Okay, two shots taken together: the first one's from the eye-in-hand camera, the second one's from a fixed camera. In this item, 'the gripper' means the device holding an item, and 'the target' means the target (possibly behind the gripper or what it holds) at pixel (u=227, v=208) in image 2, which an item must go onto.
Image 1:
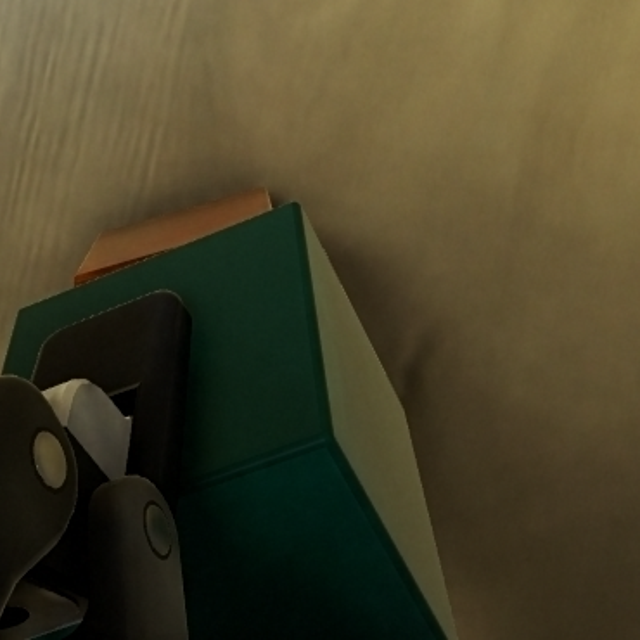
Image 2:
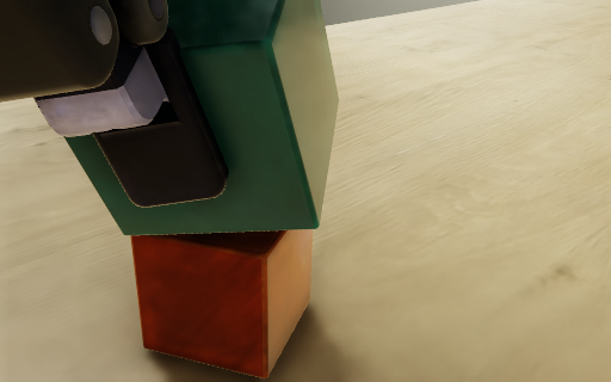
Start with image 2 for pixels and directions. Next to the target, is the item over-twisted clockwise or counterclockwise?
counterclockwise
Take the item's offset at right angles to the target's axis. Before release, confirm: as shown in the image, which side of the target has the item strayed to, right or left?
Right
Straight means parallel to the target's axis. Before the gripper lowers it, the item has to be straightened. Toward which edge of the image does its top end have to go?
Right
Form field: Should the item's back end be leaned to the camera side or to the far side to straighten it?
The back end should be leaned 17° to the far side.
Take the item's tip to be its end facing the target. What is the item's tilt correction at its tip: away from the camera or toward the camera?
The tip needs 17° toward the camera.
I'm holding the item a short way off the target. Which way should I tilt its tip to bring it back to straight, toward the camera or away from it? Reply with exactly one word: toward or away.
toward
